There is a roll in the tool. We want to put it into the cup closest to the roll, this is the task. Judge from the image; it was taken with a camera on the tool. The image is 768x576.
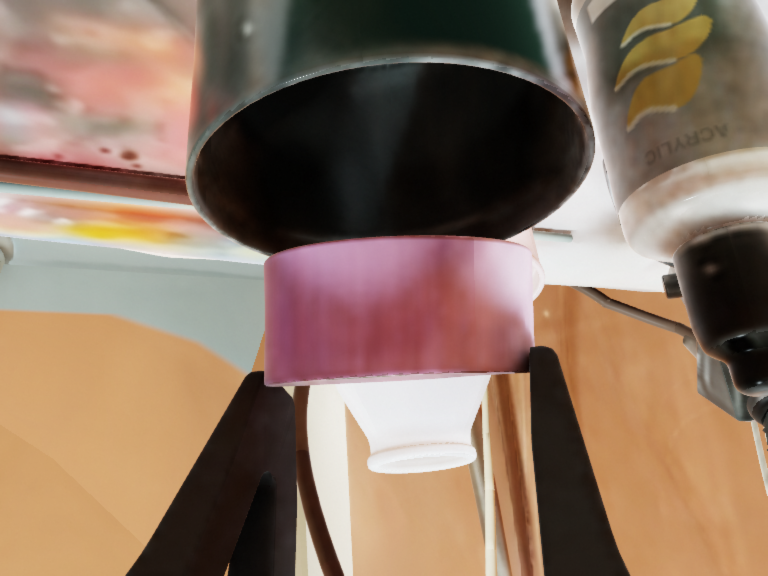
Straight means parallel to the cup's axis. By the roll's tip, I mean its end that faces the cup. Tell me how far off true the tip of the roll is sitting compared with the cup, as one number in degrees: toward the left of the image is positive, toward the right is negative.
-3°
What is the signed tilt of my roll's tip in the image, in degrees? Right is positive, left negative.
3°
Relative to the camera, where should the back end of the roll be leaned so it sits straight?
Toward the camera
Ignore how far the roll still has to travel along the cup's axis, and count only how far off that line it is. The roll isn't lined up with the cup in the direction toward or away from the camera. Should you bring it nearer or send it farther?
Nearer
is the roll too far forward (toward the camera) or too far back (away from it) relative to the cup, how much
too far back, 2.5 mm
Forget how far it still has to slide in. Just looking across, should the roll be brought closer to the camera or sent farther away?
closer
